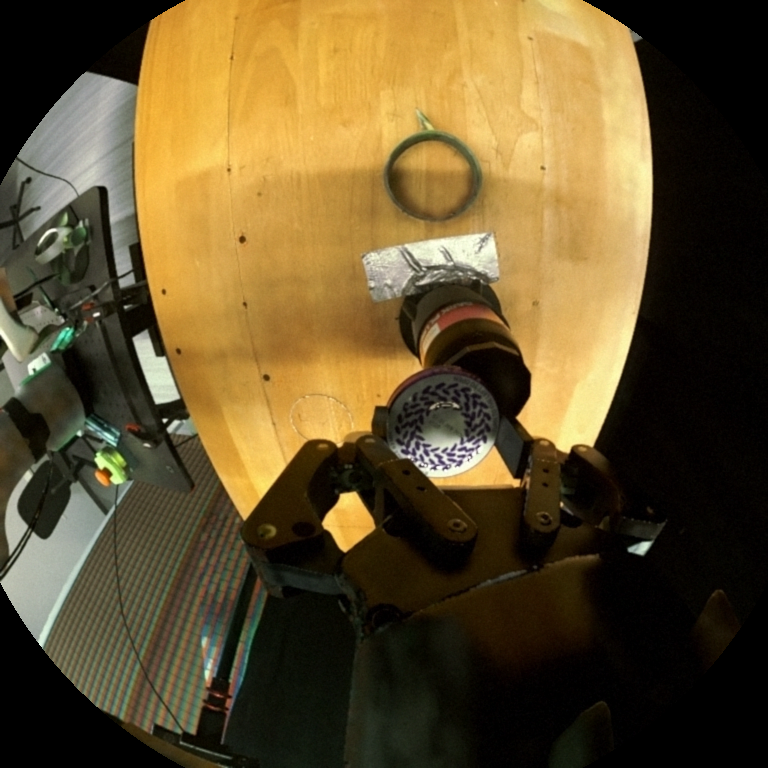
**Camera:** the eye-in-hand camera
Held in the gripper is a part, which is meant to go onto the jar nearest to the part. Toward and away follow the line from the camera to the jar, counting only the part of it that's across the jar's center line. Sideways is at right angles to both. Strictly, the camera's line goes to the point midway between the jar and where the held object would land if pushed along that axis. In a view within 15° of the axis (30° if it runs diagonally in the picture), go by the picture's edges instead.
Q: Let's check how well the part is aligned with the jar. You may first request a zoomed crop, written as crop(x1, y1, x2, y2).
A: crop(260, 250, 540, 530)
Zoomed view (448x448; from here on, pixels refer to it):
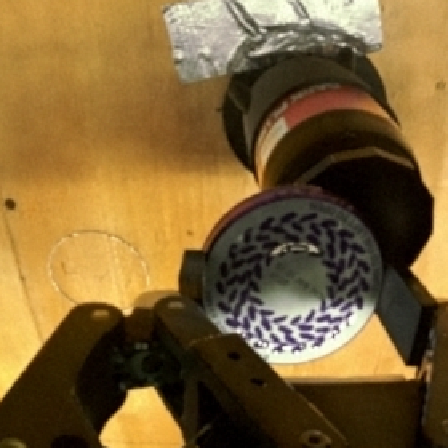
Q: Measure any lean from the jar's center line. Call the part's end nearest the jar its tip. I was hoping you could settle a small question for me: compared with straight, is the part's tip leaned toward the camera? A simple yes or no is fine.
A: No
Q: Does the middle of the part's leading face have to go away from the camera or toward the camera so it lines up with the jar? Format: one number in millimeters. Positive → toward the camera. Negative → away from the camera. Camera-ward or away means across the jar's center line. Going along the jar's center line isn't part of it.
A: 0.8
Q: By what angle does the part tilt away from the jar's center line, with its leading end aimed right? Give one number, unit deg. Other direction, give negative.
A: -7
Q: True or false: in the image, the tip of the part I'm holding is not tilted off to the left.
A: False
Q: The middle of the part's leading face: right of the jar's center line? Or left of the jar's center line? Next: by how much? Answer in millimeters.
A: left, 29.7 mm
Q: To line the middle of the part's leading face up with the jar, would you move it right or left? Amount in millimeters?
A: right, 29.7 mm
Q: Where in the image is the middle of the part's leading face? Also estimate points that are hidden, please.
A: (290, 276)
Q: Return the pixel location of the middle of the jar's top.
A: (361, 229)
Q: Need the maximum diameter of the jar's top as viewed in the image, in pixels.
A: 157 px
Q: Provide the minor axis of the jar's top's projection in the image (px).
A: 130 px
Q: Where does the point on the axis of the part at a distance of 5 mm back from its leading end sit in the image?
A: (292, 282)
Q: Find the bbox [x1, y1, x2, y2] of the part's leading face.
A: [196, 184, 379, 353]
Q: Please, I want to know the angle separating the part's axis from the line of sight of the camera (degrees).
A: 27 degrees
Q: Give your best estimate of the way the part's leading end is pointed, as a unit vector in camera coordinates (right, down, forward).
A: [0.02, -0.30, 0.95]
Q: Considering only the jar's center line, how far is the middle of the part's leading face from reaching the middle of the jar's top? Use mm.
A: 13.8 mm
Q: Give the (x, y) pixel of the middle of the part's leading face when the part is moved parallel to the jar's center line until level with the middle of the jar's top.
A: (286, 253)
